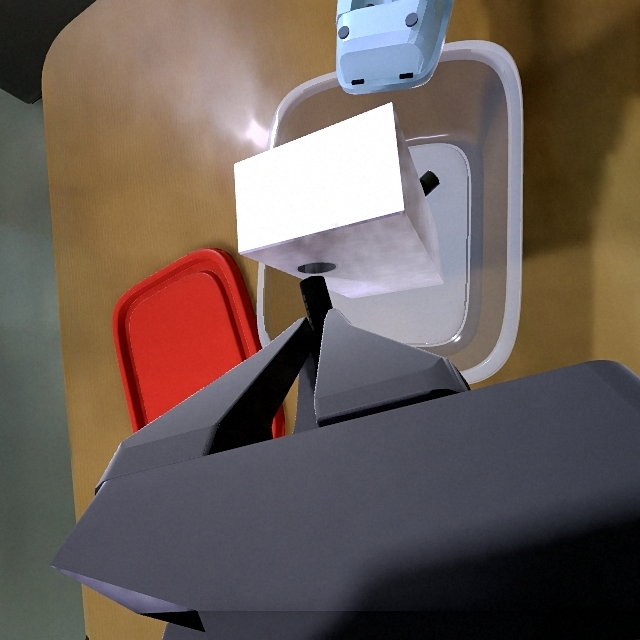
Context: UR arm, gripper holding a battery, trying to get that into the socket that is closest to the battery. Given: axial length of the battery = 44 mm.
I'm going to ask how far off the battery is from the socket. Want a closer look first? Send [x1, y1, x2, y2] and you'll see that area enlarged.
[250, 250, 350, 350]
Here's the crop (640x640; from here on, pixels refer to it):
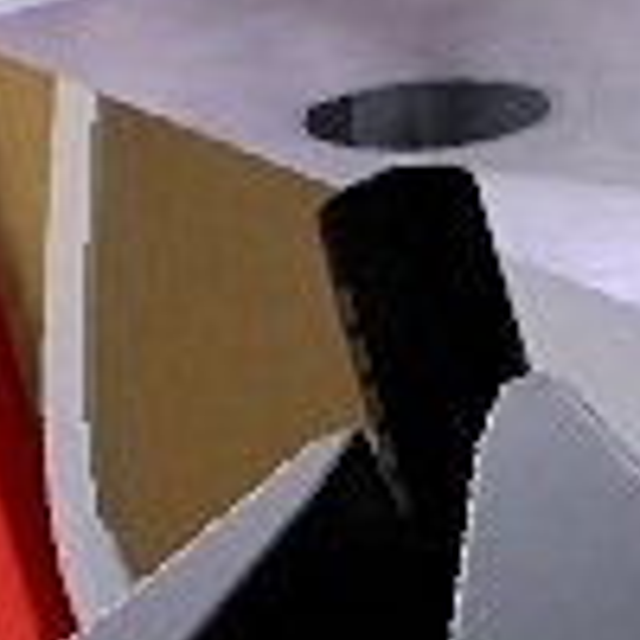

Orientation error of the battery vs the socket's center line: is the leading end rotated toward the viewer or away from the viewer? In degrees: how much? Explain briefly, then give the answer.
If it were straight, the battery would be seen about 76° from end-on
It's seen about 71° from end-on
Its rear end leans 76 - 71 = 5° toward the viewer, so its leading end points away from the viewer
Final answer: Away, 5 degrees

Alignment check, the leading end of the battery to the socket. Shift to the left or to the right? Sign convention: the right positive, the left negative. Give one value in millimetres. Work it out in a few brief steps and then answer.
Leading end at (387, 176), socket at (425, 117)
Gap along the axis ≈ 3.3 mm
Pushed straight in, it lands at (383, 124)
Its miss has a component of 42.1 px to the left
Scale that way ≈ 16.45 px/mm
Offset = 42.1 / 16.45 = 2.6 mm
Final answer: 2.6

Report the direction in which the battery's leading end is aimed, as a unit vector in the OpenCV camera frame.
[-0.26, -0.94, 0.21]

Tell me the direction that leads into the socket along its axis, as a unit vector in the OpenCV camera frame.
[-0.08, -0.99, 0.12]
